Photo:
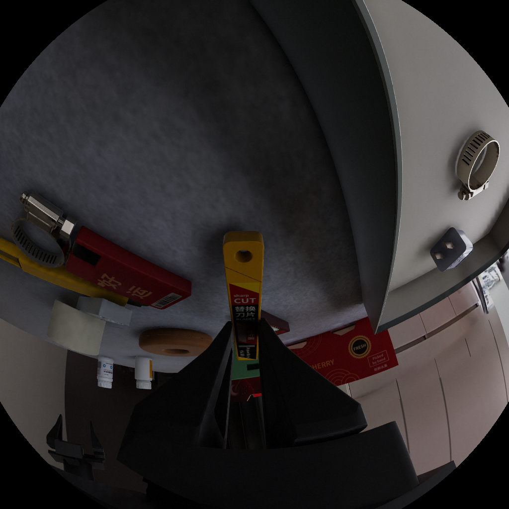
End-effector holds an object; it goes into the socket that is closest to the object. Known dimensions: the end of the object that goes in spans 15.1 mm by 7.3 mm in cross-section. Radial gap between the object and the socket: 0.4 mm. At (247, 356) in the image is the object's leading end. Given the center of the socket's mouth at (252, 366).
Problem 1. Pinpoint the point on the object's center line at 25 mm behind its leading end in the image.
(246, 341)

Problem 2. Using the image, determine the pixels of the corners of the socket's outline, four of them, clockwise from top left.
(246, 364), (258, 362), (259, 368), (246, 370)

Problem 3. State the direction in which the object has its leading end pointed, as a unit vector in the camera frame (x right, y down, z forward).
[-0.01, 0.79, 0.62]

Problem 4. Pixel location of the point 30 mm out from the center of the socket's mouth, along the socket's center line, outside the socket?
(251, 364)

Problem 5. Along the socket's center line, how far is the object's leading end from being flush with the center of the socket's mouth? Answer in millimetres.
Unclear when looking along the axis: about 107 to 134 mm. A side view would settle it.

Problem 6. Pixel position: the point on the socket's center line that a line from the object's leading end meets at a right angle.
(247, 355)

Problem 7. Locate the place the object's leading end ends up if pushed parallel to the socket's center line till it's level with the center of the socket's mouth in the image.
(252, 367)

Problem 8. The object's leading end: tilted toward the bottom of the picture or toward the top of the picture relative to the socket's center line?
down

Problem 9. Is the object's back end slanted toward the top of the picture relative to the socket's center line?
yes

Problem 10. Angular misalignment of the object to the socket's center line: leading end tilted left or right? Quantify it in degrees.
left, 2°

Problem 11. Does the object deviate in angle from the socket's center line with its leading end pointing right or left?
left

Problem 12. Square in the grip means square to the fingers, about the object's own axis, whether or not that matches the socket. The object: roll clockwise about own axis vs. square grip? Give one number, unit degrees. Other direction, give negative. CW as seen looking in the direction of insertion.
-2

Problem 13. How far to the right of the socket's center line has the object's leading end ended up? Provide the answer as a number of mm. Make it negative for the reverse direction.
+0.1

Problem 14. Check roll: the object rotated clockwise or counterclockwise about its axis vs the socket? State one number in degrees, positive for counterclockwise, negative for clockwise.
-6
